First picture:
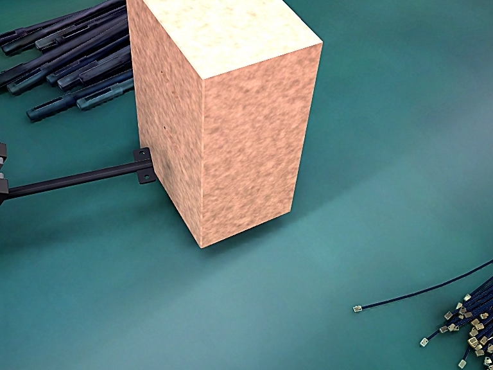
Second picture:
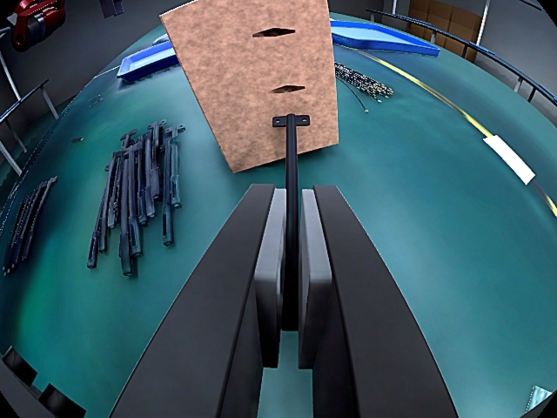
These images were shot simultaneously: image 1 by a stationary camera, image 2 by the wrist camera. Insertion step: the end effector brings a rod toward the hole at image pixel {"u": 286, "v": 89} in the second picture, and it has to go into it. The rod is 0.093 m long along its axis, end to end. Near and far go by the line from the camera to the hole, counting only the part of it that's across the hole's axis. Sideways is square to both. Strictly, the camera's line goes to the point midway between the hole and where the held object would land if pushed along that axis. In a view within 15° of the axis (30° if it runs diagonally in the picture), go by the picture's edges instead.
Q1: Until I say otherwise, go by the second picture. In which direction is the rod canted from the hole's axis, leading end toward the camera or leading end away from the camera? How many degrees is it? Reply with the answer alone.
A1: Toward, 1 deg

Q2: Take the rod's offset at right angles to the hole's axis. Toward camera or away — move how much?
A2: 9.7 mm toward the camera.

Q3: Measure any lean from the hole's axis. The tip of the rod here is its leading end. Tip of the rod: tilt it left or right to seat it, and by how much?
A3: Left by 15°

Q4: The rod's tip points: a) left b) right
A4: b
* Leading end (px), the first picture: (152, 163)
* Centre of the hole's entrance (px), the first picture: (173, 142)
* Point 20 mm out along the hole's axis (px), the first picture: (128, 157)
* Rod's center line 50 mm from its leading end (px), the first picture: (35, 188)
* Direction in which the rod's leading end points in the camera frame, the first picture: [0.97, -0.22, 0.13]
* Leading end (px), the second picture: (290, 115)
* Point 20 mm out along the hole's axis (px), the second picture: (297, 106)
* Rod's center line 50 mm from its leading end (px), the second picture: (291, 203)
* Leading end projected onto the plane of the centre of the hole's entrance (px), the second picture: (286, 107)
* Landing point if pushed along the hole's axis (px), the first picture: (172, 156)

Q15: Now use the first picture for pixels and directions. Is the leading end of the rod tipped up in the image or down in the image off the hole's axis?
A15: Down

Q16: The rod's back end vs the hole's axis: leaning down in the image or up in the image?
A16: Up
